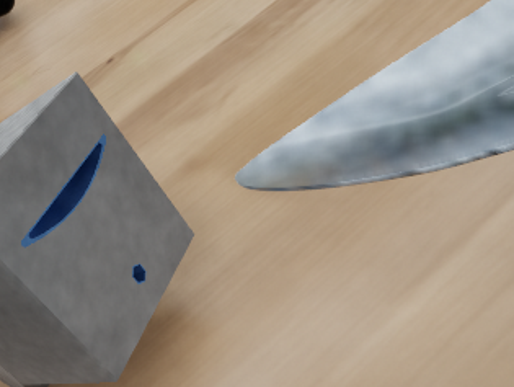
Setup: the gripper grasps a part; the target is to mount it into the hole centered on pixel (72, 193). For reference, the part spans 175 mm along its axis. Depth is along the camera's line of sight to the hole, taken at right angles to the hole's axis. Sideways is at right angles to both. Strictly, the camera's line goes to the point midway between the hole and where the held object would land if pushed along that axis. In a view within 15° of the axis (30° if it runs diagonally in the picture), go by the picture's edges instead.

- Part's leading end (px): (235, 177)
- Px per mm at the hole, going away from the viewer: 3.4
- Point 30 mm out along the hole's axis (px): (178, 148)
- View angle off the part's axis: 57°
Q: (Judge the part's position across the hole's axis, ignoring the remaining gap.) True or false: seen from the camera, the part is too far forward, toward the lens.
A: False
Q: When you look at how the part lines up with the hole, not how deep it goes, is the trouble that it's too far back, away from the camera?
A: Yes
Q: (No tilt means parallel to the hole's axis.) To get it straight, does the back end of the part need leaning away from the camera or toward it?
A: Away from the camera
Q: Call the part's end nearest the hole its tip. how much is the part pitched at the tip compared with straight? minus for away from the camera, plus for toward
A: -2°
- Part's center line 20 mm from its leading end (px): (329, 143)
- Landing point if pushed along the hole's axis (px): (135, 211)
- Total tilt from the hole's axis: 2°
